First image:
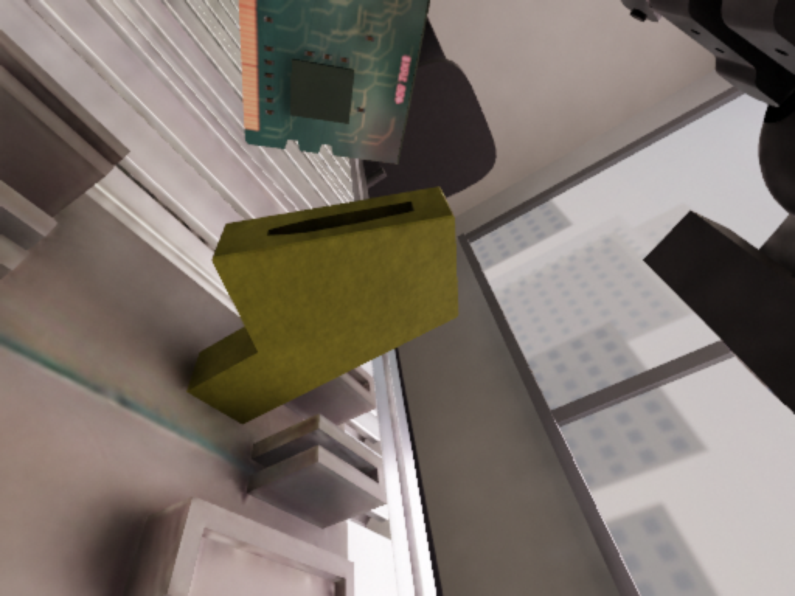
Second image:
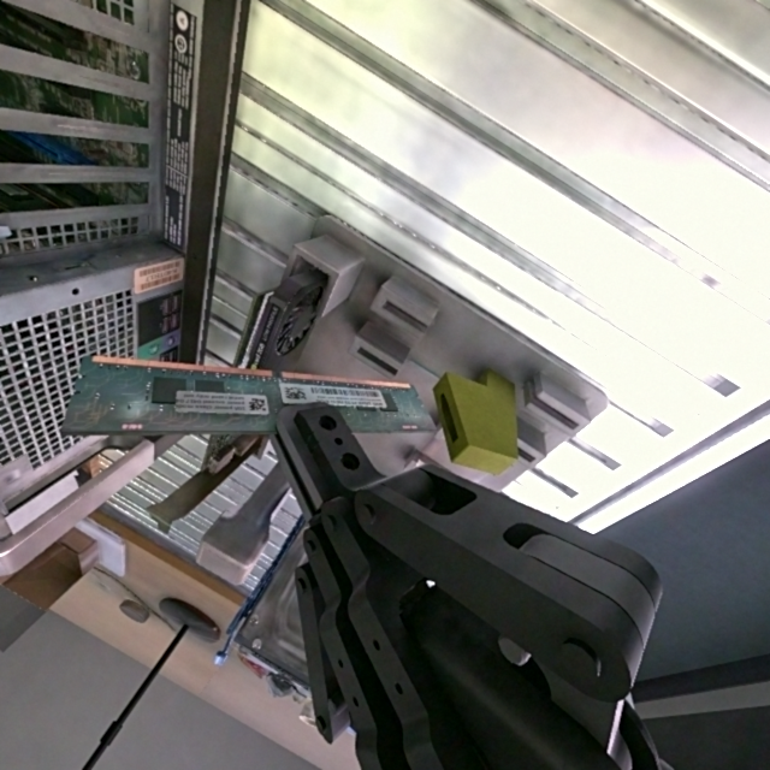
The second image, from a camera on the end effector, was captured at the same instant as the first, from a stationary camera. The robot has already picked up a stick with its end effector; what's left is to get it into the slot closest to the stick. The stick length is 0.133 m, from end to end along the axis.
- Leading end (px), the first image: (324, 153)
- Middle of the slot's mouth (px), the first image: (340, 219)
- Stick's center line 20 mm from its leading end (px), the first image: (333, 40)
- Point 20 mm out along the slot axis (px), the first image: (319, 129)
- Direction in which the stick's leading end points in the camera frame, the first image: [-0.18, 0.76, 0.62]
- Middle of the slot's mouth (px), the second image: (447, 416)
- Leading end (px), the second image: (424, 407)
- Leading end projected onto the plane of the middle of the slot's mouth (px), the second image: (448, 415)
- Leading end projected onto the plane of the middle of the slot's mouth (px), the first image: (340, 218)
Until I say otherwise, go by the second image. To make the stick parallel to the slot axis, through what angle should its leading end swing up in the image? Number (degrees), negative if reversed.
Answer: -11.8
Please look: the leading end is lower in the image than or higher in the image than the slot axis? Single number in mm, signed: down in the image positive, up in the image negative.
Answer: -0.6
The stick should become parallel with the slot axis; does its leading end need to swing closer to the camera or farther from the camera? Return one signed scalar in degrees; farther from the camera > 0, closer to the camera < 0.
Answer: -13.3
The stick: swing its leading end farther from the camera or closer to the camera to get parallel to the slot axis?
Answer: Closer
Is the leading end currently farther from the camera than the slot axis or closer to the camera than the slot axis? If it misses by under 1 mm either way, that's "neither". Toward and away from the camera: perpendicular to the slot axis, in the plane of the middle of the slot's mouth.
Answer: neither
